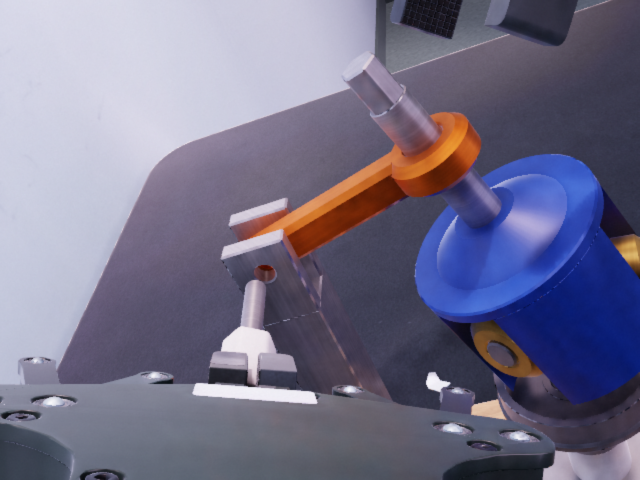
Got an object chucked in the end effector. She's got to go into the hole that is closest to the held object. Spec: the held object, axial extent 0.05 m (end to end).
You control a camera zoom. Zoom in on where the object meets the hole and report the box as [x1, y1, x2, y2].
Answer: [190, 240, 340, 390]
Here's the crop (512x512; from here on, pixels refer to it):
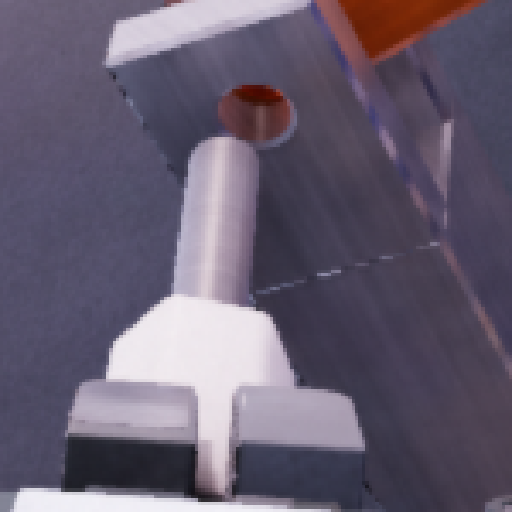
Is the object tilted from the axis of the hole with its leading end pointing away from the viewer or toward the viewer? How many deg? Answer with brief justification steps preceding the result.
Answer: If it were straight, the object would be seen about 42° from end-on
It's seen about 33° from end-on
Its back end leans 42 - 33 = 9° toward the viewer, so its leading end points away from the viewer
Answer: Away, 9°
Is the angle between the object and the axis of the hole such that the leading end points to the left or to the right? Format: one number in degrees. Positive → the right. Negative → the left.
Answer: -2
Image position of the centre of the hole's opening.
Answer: [254, 115]
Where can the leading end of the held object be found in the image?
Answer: [225, 159]
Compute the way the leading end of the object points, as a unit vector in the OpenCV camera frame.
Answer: [-0.01, -0.50, 0.87]
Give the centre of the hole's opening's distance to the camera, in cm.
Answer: 22.5 cm
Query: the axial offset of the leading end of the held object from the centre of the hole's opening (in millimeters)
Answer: 6.4 mm
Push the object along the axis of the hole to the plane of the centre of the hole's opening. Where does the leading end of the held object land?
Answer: [233, 111]
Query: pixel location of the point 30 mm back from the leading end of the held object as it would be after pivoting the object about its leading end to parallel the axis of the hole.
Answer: [179, 418]
